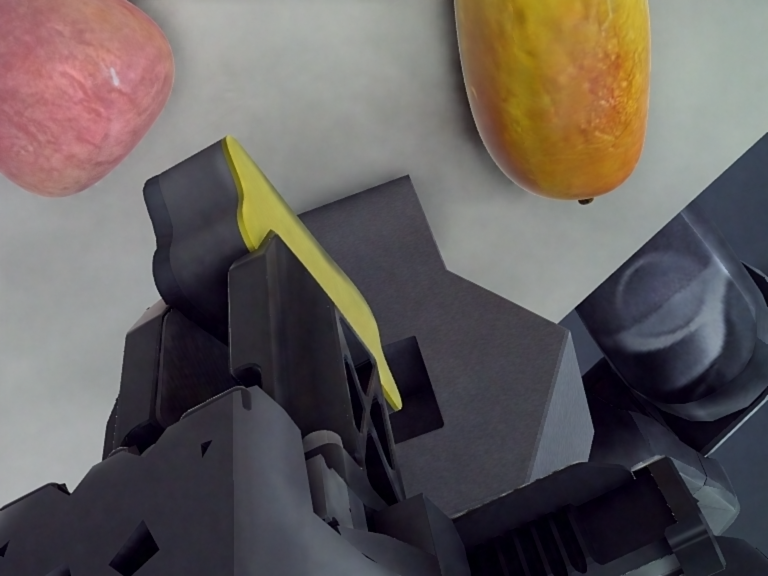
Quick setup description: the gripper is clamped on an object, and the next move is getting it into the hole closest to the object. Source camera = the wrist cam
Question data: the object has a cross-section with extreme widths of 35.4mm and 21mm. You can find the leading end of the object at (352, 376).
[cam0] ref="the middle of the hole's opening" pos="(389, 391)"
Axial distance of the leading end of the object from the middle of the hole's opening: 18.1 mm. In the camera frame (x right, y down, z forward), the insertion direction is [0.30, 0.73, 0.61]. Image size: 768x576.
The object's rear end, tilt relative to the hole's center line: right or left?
Left
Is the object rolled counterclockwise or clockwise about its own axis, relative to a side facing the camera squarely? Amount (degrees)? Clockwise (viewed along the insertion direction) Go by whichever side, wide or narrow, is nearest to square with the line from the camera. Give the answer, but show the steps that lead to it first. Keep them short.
Across its leading end, its midline runs from (316, 394) to (388, 358)
Square to the camera, that would run from (322, 405) to (382, 348)
So it's rolled about 21° clockwise
=> Clockwise, 21°
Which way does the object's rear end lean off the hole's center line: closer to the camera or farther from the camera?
Closer
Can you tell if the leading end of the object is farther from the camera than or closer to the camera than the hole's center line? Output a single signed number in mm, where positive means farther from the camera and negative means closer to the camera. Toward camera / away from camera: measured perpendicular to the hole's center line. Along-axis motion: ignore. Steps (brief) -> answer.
Leading end at (352, 376), hole at (389, 391)
Gap along the axis ≈ 18.1 mm
Pushed straight in, it lands at (375, 424)
Its miss has a component of 23.7 px closer to the camera
Scale that way ≈ 2.72 px/mm
Offset = 23.7 / 2.72 = 8.7 mm
=> -8.7
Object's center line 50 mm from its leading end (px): (245, 263)
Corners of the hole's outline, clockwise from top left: (342, 360), (416, 333), (445, 427), (360, 457)
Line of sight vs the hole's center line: 46°
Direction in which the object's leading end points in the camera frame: [0.40, 0.53, 0.75]
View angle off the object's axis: 39°
